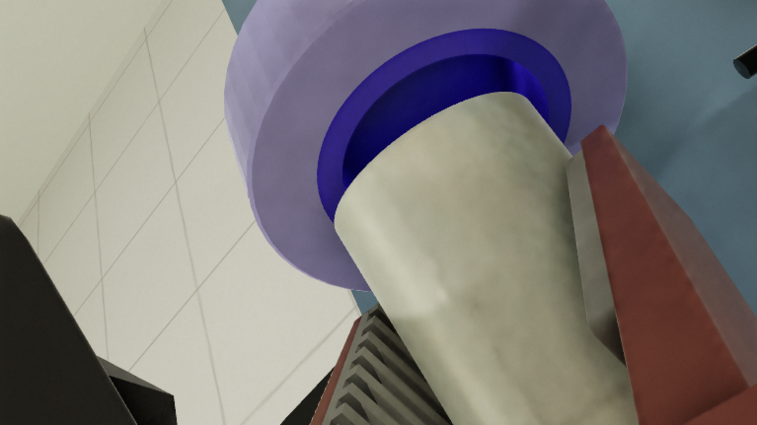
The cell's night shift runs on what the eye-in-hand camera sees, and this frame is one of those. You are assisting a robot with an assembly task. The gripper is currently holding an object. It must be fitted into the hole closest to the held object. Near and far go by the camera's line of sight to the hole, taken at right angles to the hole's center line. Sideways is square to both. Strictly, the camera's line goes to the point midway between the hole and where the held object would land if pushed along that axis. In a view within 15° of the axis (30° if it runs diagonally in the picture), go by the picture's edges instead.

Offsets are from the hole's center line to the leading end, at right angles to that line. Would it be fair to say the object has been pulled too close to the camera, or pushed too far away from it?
pulled
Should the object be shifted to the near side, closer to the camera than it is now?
No
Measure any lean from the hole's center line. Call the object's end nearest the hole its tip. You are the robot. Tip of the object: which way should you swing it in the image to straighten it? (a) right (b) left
a
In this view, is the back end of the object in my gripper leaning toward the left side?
No
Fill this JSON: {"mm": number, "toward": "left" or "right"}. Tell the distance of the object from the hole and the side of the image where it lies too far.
{"mm": 4, "toward": "left"}
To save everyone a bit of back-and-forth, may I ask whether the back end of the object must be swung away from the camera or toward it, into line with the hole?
Toward
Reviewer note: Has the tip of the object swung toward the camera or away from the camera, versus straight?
The tip has swung 23.2° toward the camera.
